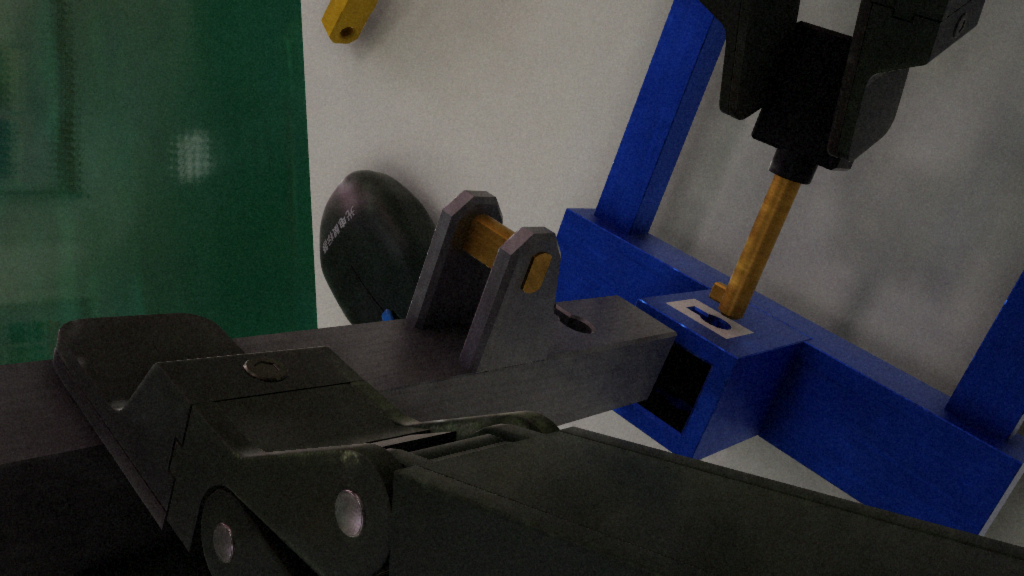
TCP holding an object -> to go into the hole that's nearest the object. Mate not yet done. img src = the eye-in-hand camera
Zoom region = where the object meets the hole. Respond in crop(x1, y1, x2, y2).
crop(470, 180, 790, 500)
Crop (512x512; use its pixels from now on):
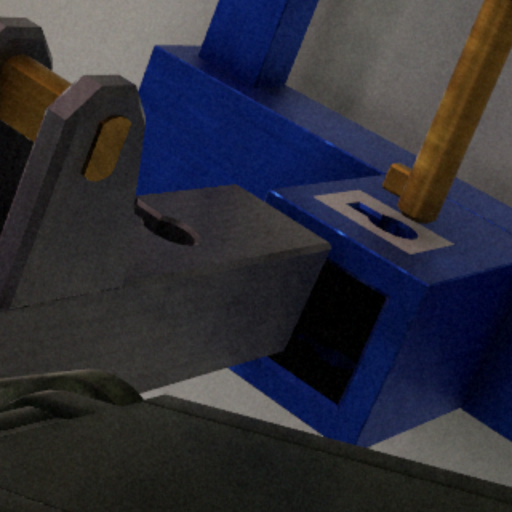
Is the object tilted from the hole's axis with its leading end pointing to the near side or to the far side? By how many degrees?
far side, 0.9°
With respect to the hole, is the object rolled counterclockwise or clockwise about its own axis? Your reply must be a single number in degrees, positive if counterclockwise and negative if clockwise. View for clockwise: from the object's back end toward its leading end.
-1.0
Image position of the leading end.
(259, 267)
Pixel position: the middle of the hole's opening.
(308, 320)
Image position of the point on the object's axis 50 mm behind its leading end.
(53, 309)
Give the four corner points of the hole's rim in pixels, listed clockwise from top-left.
(281, 232), (387, 297), (335, 410), (236, 340)
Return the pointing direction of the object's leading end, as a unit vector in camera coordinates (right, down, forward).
[0.64, -0.06, 0.76]
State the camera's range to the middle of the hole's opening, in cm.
23.1 cm
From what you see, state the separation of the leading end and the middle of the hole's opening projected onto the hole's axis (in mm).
11.1 mm
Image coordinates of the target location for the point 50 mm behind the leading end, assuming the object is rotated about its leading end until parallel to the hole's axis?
(49, 310)
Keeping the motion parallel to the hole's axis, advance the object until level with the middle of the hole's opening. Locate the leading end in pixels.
(297, 259)
